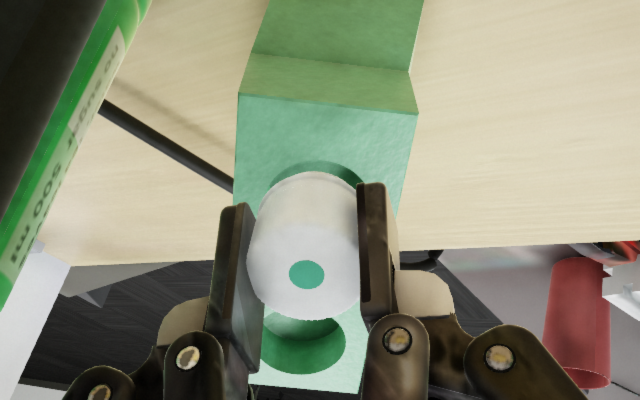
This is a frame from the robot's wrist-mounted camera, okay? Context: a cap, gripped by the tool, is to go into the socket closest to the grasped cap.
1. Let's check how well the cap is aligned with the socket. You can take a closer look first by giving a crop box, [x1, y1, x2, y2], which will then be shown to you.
[190, 40, 470, 320]
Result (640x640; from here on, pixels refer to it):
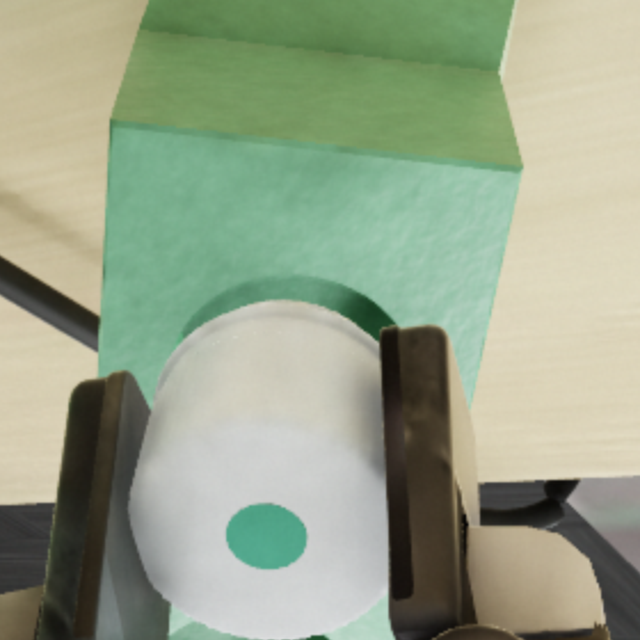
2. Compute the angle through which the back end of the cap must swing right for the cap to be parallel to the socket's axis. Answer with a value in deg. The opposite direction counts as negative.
2.9
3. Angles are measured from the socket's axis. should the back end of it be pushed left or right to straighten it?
right
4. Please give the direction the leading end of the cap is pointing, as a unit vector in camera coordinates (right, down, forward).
[0.07, -0.51, 0.86]
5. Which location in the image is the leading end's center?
(286, 392)
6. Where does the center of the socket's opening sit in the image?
(291, 382)
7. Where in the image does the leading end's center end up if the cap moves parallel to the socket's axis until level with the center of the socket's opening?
(290, 309)
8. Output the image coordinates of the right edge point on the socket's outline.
(415, 388)
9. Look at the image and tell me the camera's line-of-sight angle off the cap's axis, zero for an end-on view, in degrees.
31.9°
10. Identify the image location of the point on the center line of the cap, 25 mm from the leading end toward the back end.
(269, 515)
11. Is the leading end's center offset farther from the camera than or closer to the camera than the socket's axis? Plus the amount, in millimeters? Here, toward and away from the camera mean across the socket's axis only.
Closer, 11.7 mm
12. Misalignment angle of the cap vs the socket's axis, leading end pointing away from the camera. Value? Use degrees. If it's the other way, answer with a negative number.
2.2
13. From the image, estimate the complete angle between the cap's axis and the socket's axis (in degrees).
3.6°
